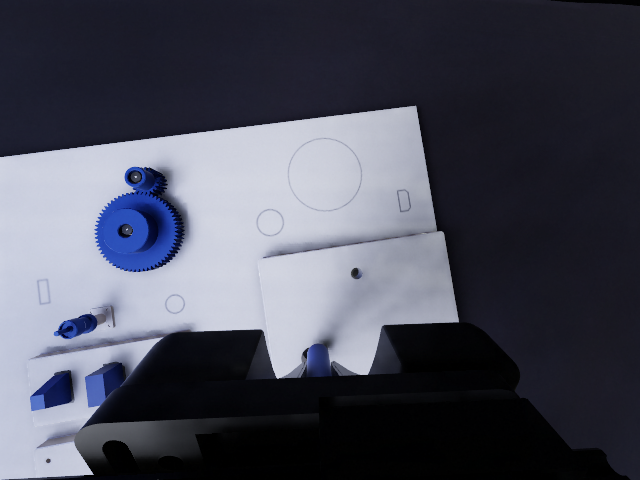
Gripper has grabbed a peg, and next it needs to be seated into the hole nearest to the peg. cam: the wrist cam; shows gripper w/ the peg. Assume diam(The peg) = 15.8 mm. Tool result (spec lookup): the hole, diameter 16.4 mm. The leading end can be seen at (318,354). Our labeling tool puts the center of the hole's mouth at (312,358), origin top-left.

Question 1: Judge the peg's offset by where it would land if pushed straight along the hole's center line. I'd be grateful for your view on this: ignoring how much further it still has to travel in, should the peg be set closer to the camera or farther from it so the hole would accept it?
farther
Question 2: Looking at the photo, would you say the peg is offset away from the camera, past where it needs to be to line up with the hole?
No
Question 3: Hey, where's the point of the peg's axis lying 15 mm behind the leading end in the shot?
(318,364)
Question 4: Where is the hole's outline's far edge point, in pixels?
(312,369)
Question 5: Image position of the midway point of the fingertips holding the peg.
(318,367)
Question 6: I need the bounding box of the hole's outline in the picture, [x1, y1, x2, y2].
[301, 347, 323, 369]
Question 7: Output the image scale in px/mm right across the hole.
1.3
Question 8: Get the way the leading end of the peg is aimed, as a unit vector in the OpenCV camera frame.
[-0.03, 0.04, 1.00]
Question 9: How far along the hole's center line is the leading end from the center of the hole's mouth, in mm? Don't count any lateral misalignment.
7.1 mm
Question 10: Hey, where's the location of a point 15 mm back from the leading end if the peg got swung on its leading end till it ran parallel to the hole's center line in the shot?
(318,364)
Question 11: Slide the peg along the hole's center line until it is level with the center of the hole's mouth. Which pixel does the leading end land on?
(317,349)
